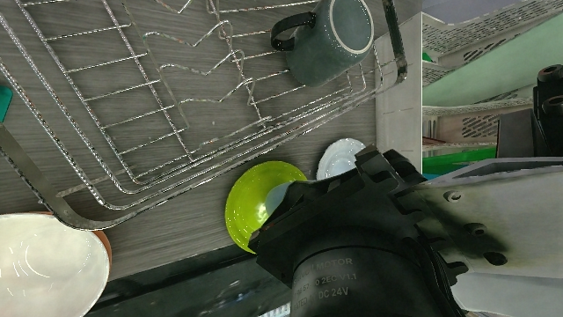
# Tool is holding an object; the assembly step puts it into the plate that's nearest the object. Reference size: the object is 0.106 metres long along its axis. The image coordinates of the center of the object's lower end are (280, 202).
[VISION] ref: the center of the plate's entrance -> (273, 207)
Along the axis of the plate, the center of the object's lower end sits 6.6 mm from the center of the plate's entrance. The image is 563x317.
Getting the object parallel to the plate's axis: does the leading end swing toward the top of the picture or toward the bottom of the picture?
Up
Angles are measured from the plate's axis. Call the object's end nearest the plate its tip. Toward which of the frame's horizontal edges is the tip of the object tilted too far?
Toward the bottom edge
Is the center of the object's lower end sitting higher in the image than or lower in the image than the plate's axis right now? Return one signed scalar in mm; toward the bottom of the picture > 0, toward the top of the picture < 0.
-9.8
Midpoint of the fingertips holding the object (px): (302, 183)
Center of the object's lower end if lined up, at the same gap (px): (275, 209)
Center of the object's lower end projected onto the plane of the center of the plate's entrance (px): (278, 201)
